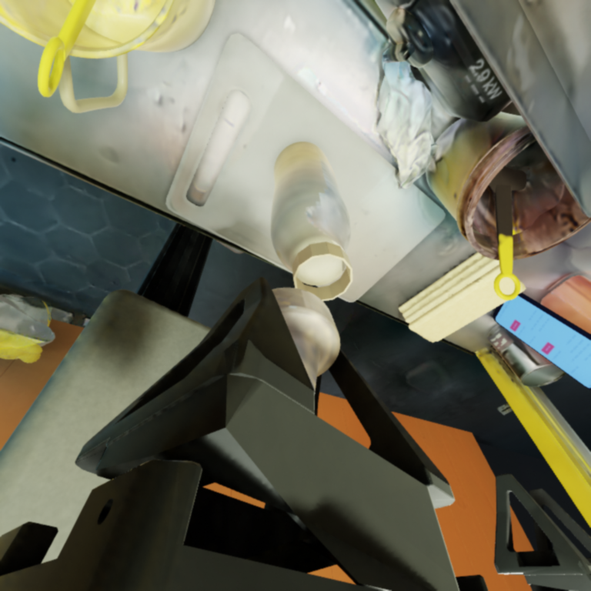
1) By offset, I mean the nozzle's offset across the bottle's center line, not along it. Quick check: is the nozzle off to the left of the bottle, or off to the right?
It's off to the left.

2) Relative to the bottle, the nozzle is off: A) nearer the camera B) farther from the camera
A

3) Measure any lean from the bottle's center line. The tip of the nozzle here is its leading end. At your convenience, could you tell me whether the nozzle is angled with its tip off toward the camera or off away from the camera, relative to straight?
Away

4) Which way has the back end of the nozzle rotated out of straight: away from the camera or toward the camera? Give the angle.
Toward the camera, 9°

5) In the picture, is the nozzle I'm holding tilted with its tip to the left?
Yes
